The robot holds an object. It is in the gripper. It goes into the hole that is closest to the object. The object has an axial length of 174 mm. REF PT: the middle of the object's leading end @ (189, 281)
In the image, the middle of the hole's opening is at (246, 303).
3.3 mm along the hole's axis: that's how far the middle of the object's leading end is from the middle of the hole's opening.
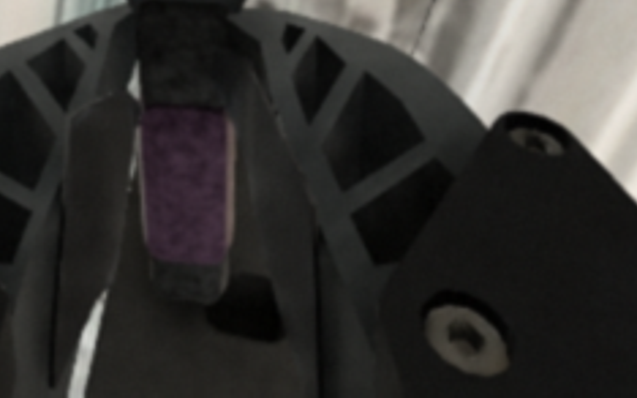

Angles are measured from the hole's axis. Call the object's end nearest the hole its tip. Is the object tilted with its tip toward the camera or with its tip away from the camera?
It's tilted 3° with its tip away from the camera.
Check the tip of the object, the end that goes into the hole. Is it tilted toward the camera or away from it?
Away from it
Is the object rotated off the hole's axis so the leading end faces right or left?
Right
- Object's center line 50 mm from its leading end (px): (187, 127)
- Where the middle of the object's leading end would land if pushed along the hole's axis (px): (187, 290)
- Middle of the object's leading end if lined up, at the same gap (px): (249, 295)
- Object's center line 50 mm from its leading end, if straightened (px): (225, 126)
